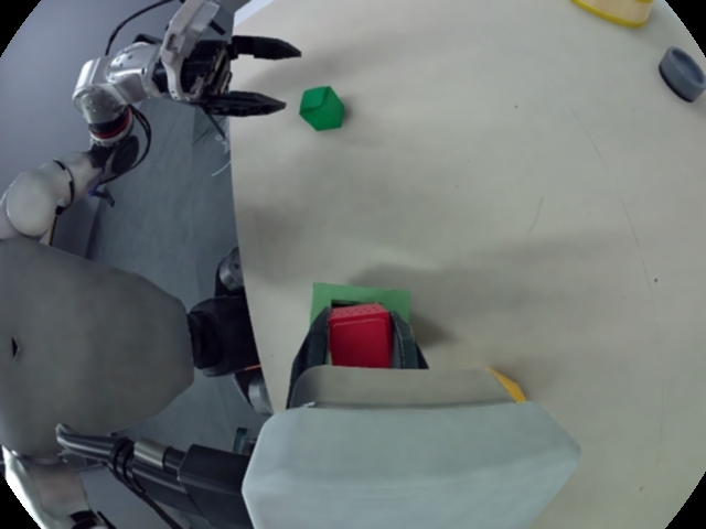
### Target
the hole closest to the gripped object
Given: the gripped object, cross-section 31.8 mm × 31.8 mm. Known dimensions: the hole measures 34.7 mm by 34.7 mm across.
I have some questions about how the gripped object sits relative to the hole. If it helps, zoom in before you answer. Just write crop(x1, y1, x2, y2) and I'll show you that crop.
crop(310, 270, 430, 390)
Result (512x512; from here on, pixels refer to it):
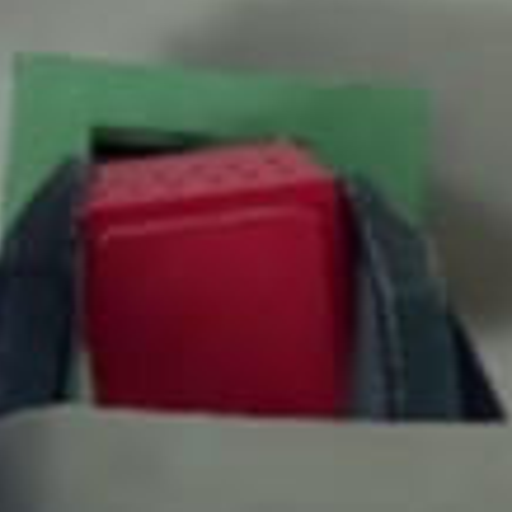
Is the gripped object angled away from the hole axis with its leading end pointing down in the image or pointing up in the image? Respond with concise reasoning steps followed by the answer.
Leading end at (200, 256)
30 mm back along its center line: (212, 307)
If it were straight, that would be at (228, 256)
The difference has a component of 50.6 px down in the image
At about 7.86 px/mm, that's 50.6 / 7.86 = 6.4 mm
Its tail end leans asin(6.4 / 30) = 12° that way, so its leading end points up in the image
So: up
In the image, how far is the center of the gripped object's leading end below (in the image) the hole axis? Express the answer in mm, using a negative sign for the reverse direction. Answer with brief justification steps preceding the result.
Leading end at (200, 256), hole at (194, 243)
Gap along the axis ≈ 4.7 mm
Pushed straight in, it lands at (197, 256)
Its miss has a component of 12.8 px down in the image
Scale that way ≈ 6.43 px/mm
Offset = 12.8 / 6.43 = 2.0 mm
So: 2.0
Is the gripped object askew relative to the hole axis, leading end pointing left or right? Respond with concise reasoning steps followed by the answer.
Leading end at (200, 256)
30 mm back along its center line: (212, 307)
If it were straight, that would be at (228, 256)
The difference has a component of 15.3 px left
At about 7.88 px/mm, that's 15.3 / 7.88 = 1.9 mm
Its tail end leans asin(1.9 / 30) = 4° that way, so its leading end points right
So: right
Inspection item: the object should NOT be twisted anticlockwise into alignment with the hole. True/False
True
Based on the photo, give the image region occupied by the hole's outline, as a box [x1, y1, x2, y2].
[73, 123, 311, 361]
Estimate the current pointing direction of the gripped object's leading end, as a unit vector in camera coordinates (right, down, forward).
[-0.04, 0.02, 1.00]
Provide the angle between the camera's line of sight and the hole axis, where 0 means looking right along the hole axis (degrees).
6 degrees
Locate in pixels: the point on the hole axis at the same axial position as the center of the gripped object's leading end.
(197, 243)
